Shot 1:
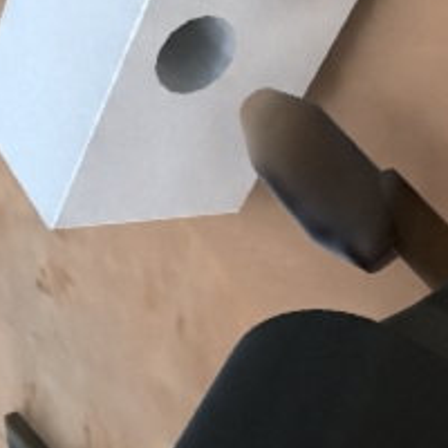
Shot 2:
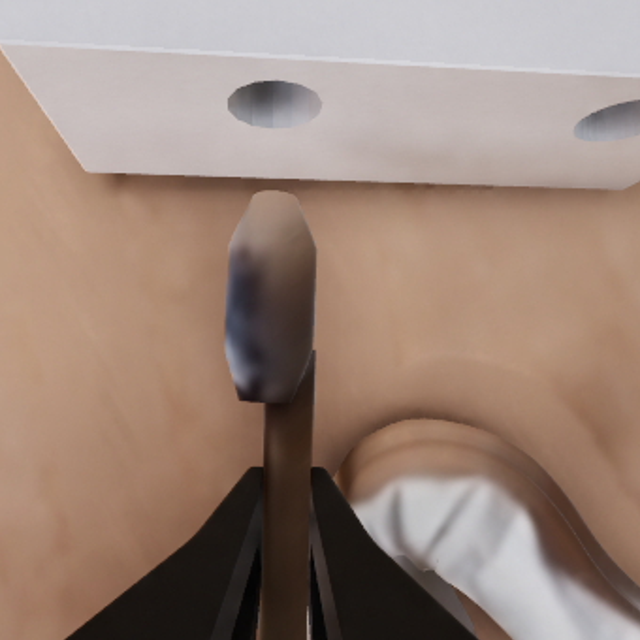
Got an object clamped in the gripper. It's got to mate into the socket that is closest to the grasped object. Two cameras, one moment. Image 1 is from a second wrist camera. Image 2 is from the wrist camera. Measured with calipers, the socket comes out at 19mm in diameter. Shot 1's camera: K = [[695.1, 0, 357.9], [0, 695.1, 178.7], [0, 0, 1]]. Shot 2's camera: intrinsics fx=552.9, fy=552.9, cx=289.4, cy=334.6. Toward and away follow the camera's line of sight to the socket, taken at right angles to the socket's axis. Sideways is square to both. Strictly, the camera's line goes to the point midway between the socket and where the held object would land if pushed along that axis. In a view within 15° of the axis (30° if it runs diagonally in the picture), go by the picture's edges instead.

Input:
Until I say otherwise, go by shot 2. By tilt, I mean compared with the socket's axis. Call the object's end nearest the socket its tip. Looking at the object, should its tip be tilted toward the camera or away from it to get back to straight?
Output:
away
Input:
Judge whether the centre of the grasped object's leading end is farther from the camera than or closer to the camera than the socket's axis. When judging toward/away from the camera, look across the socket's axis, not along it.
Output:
Farther
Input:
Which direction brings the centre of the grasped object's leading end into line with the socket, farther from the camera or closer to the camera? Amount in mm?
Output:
4 mm closer
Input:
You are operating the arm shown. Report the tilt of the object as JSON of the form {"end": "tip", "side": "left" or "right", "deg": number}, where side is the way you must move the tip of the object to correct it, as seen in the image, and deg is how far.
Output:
{"end": "tip", "side": "left", "deg": 2}
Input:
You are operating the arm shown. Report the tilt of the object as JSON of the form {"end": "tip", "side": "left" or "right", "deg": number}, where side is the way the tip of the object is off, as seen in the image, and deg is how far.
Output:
{"end": "tip", "side": "right", "deg": 2}
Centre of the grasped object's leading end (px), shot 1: [257, 105]
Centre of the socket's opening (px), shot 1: [197, 55]
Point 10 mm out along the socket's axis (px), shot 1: [223, 83]
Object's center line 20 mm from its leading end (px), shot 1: [318, 171]
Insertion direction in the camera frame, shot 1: [-0.63, -0.64, 0.45]
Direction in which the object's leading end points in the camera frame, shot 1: [-0.63, -0.66, 0.42]
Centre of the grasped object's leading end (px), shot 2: [274, 197]
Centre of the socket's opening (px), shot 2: [274, 106]
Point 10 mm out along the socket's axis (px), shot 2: [274, 154]
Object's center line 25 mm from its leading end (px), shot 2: [270, 320]
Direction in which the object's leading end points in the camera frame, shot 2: [0.03, -1.00, 0.07]
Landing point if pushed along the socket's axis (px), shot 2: [274, 115]
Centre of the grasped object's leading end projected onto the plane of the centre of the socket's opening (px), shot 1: [211, 56]
